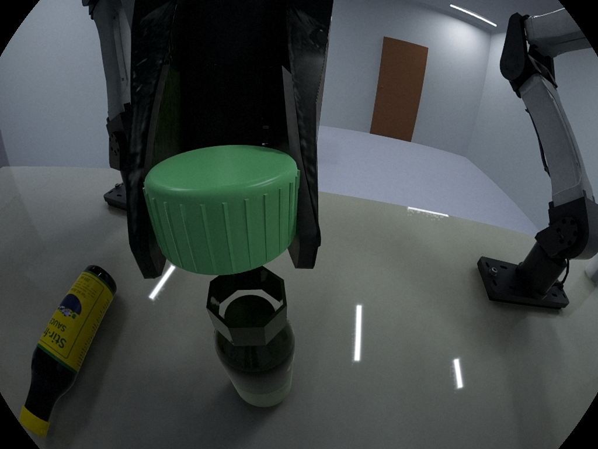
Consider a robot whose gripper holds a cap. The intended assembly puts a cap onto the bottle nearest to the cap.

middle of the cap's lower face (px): [226, 227]
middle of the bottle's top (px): [246, 293]
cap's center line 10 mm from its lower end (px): [222, 192]
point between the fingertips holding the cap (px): [222, 235]
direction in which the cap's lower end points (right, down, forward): [-0.05, 0.85, 0.53]
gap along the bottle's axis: 33.3 mm
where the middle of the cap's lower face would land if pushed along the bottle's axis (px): [239, 302]
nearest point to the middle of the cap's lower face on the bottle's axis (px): [236, 219]
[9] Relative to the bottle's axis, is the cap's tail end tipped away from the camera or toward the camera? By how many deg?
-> 4 deg away
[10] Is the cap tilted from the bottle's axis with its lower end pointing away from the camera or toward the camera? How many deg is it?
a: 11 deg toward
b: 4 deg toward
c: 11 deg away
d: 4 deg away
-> b
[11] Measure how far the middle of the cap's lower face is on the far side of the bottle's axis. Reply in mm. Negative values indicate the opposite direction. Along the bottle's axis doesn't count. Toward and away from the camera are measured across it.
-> -3.3
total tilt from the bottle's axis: 4 deg
